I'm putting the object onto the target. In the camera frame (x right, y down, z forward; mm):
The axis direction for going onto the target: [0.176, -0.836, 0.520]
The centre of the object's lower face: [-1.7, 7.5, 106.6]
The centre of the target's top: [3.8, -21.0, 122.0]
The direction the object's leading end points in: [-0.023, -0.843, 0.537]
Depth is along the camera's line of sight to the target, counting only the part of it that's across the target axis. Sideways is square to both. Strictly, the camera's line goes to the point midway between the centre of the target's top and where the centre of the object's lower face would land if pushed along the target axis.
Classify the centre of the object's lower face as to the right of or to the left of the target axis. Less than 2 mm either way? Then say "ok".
ok
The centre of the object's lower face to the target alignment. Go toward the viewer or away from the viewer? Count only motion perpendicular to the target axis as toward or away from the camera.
toward
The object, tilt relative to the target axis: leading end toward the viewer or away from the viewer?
away
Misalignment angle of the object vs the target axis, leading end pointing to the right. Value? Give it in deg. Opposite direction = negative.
-11
